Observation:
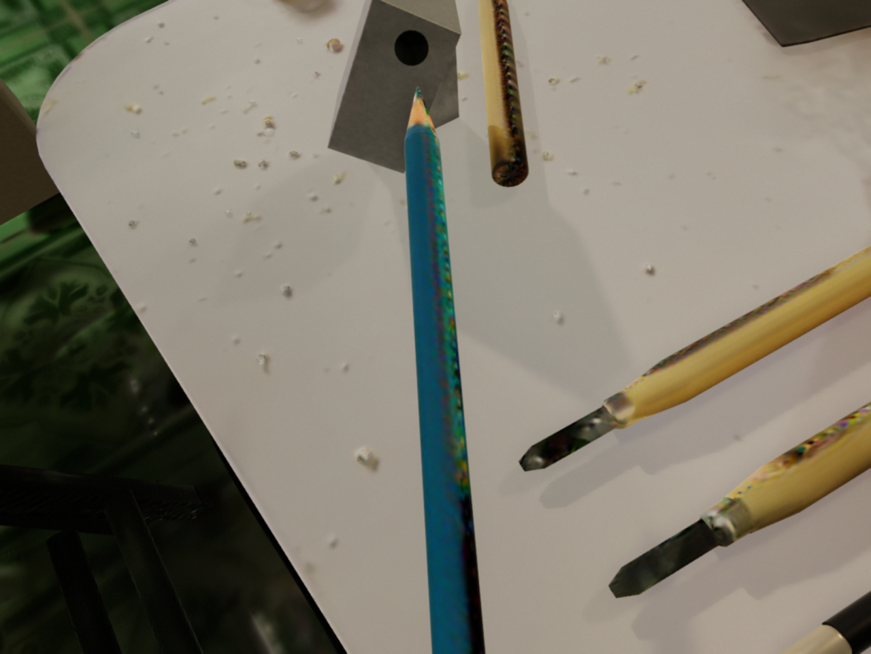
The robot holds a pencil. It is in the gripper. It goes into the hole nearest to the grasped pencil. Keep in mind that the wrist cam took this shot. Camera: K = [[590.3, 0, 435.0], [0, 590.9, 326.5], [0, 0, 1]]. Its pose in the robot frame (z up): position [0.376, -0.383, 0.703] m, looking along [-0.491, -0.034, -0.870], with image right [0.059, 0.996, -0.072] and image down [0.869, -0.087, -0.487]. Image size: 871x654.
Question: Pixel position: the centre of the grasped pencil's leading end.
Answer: (417, 86)
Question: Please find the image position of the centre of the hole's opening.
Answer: (411, 48)
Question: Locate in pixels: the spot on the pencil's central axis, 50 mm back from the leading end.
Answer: (431, 279)
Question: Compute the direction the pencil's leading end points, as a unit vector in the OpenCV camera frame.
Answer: [-0.07, -0.90, 0.43]
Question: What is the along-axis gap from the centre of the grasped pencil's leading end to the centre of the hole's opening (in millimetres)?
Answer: 31.2 mm
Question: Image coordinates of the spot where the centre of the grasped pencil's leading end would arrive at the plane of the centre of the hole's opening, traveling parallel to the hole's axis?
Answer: (415, 36)
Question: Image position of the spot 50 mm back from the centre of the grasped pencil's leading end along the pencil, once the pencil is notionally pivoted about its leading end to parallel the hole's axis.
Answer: (422, 213)
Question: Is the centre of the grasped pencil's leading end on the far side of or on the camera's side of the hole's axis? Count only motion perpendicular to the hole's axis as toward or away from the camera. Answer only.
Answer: Camera's side
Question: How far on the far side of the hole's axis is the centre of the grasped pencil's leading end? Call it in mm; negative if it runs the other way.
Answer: -2.9
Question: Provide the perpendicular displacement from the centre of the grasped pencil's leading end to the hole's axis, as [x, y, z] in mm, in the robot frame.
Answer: [0.8, -1.4, -2.7]
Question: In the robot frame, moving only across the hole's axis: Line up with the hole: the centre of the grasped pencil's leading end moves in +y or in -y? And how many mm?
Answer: -y, 1.4 mm
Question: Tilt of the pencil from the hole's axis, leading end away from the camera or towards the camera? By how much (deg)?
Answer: Towards, 19°
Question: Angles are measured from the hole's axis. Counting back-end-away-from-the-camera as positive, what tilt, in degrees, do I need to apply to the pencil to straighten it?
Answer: -19 degrees
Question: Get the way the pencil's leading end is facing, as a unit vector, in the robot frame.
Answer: [-1.00, 0.00, 0.06]
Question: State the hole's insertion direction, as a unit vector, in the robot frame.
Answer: [-0.96, 0.00, -0.27]
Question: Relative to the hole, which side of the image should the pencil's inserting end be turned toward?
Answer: Right
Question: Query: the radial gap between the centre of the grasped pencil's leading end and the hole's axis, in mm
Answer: 3.2 mm
